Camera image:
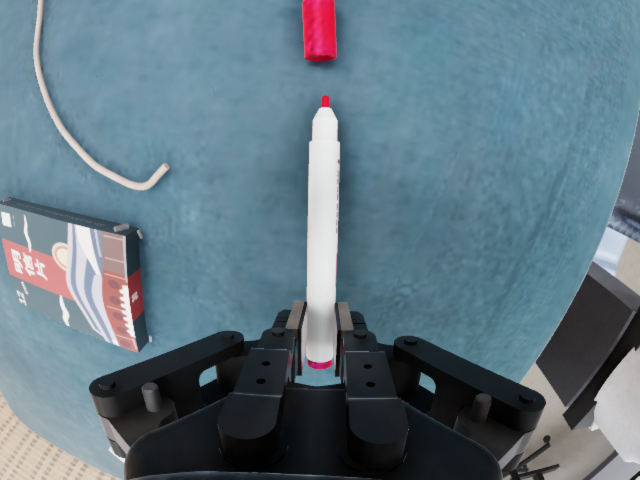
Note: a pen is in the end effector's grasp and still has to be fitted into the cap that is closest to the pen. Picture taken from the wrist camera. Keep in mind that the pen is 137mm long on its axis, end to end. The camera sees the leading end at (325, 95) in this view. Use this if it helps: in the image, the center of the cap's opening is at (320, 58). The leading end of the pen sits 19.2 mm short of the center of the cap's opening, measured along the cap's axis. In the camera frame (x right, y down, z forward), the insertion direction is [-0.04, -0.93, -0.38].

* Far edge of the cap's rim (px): (321, 60)
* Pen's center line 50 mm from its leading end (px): (323, 196)
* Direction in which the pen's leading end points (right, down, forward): [0.02, -0.99, -0.11]
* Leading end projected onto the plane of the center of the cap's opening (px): (324, 58)

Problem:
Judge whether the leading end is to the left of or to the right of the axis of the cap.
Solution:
Right

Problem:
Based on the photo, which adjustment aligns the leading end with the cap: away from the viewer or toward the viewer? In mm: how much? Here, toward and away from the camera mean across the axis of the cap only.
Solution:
Hard to tell from this view: probably between 8.0 mm toward and 3.0 mm away. I'd look again from closer, or from another side.

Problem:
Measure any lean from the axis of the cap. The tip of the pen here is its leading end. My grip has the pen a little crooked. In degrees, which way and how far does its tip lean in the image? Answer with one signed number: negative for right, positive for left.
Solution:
-3°

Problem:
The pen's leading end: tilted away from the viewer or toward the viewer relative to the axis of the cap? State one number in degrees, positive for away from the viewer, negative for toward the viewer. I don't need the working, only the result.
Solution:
16

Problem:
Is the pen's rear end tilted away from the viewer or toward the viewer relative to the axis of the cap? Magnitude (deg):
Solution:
Toward, 16 degrees
